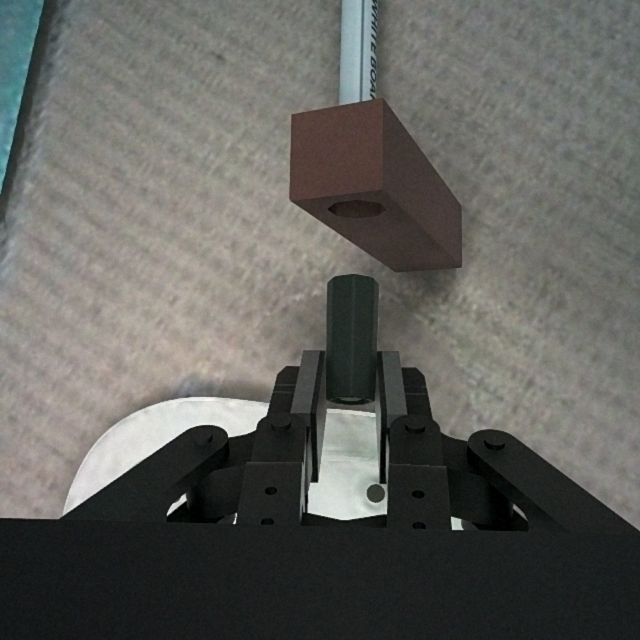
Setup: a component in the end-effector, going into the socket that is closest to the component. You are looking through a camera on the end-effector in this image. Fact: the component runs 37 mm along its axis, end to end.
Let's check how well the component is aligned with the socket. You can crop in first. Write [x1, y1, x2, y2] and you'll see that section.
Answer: [220, 190, 500, 470]
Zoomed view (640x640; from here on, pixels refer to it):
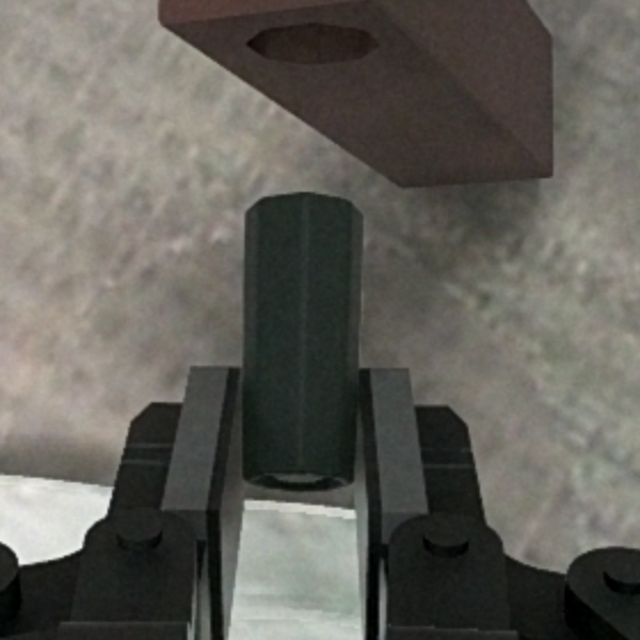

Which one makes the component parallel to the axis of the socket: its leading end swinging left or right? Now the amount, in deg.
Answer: 0 deg
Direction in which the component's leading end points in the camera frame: [0.03, -0.95, 0.30]

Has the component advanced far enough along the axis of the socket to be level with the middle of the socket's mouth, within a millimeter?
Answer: No

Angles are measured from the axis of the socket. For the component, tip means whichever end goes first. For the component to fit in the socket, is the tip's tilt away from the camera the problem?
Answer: Yes

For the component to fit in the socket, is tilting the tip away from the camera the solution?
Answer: No
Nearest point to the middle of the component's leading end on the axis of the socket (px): (311, 192)
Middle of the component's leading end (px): (304, 212)
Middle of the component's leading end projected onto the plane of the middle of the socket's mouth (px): (305, 73)
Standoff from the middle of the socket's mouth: 19 mm
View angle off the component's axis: 69 deg

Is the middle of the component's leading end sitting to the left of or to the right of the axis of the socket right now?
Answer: Left

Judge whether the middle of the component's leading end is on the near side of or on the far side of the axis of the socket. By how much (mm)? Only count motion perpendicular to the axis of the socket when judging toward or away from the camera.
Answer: 13 mm to the far side
